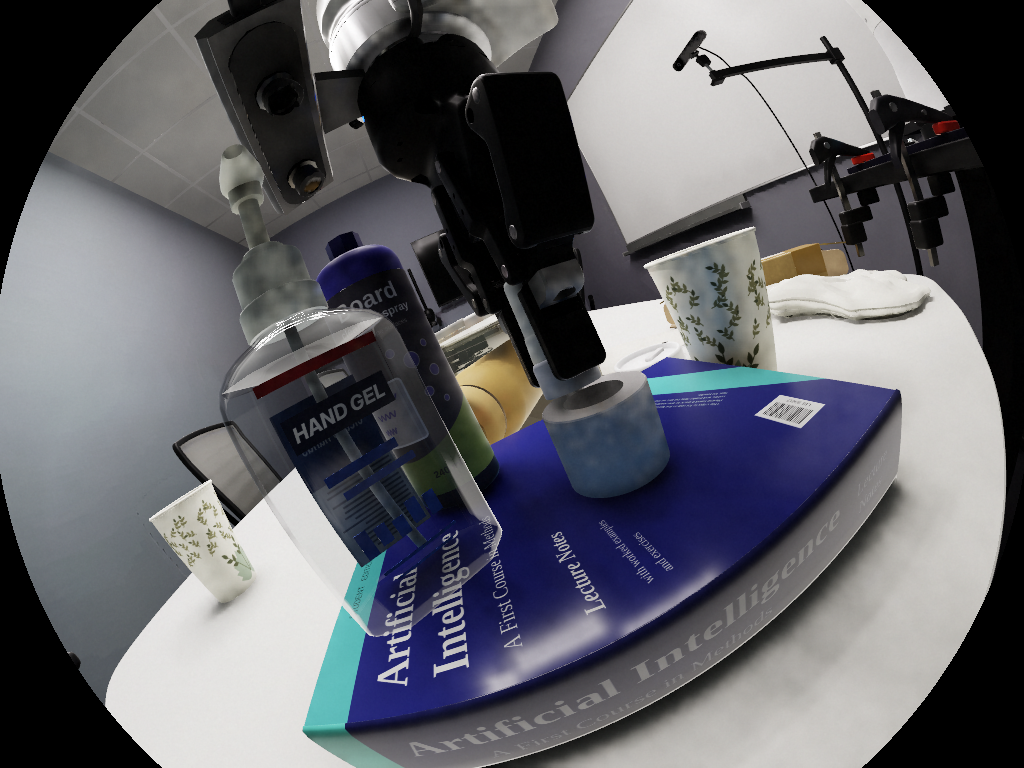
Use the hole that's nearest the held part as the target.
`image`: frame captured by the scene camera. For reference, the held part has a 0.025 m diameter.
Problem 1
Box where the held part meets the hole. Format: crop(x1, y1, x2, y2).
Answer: crop(510, 310, 650, 450)
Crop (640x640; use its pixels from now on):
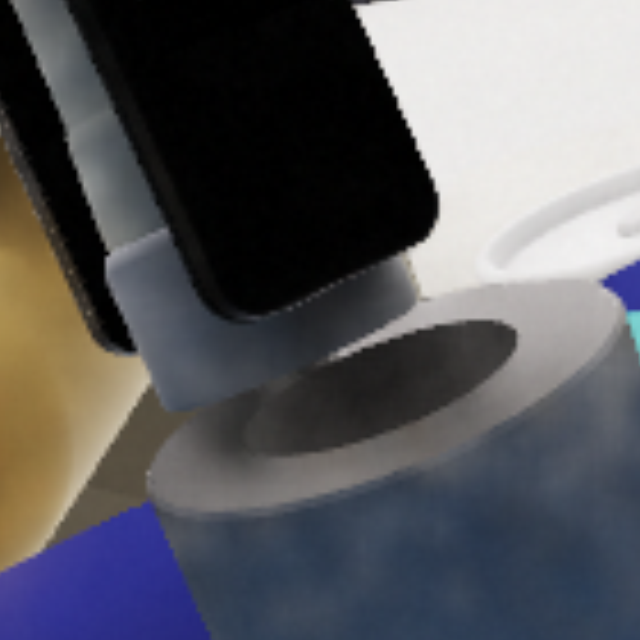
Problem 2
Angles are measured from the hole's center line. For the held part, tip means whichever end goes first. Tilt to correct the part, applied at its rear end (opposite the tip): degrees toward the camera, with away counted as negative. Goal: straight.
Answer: 9.8°
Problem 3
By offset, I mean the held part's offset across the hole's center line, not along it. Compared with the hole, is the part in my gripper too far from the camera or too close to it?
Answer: It's too far from the camera.
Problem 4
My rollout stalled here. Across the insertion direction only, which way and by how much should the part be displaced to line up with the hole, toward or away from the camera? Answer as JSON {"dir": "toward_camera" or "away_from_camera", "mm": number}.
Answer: {"dir": "toward_camera", "mm": 3.6}
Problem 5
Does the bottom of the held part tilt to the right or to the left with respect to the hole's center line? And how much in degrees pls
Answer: right, 1.6°
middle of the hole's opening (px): [379, 384]
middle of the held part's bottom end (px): [293, 356]
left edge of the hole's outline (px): [243, 439]
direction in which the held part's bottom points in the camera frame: [0.41, 0.91, 0.01]
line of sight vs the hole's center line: 72.9°
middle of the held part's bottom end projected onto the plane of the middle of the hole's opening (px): [310, 400]
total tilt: 10.0°
